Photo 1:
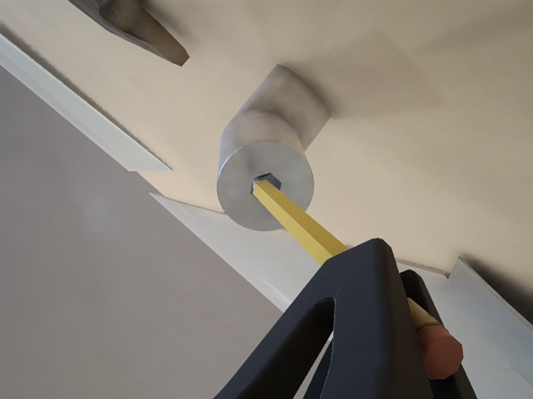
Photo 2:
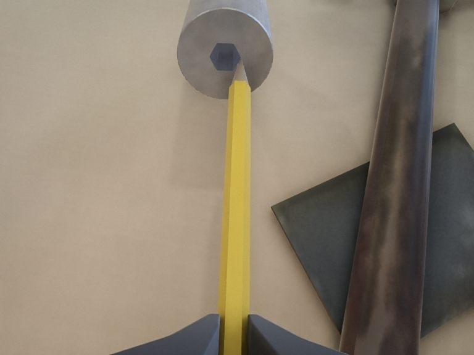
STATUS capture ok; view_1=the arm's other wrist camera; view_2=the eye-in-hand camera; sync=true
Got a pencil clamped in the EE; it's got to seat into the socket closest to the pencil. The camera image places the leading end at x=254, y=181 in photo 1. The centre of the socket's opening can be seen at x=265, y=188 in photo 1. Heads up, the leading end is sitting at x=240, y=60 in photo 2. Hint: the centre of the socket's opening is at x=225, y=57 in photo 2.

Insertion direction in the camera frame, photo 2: [0.01, -0.63, 0.77]
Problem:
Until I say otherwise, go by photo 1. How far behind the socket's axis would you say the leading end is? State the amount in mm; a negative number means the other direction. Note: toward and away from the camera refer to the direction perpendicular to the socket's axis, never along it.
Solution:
-4.5
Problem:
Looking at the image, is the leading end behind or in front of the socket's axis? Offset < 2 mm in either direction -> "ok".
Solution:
In front
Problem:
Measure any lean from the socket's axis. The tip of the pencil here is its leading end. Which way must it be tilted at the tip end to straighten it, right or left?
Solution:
right
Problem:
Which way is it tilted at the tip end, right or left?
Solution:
left
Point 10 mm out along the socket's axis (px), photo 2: x=224, y=68
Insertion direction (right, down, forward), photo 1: [-0.06, -0.38, 0.92]
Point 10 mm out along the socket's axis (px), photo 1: x=267, y=197
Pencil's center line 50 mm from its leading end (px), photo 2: x=237, y=160
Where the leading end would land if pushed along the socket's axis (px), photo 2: x=240, y=56
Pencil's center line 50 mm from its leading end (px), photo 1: x=288, y=213
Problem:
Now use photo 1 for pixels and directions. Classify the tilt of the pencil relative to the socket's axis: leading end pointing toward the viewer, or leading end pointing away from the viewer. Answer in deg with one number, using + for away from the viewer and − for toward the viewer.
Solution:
8
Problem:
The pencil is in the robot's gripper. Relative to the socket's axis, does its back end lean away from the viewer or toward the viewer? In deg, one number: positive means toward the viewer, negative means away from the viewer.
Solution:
8
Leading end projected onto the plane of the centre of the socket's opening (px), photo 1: x=253, y=178
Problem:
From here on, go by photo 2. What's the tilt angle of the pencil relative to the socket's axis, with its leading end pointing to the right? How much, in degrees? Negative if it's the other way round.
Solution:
0
